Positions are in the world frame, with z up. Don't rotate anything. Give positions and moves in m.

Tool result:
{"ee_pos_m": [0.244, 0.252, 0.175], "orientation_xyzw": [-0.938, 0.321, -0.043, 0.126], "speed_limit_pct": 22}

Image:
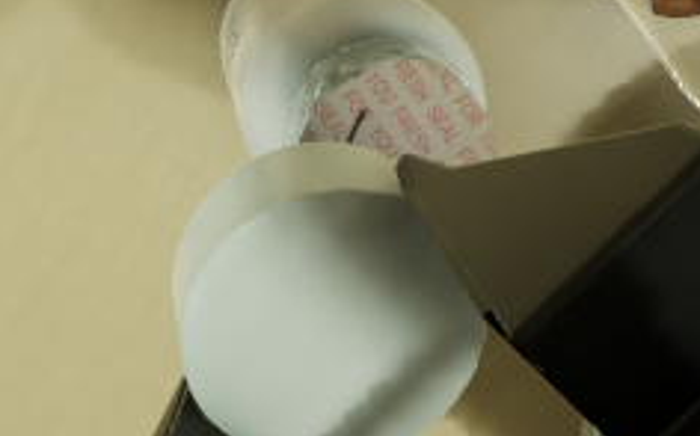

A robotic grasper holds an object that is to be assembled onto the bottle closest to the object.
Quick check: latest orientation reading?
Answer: [-0.938, 0.321, -0.043, 0.126]
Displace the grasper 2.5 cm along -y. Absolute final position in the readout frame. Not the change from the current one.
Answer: [0.244, 0.227, 0.175]
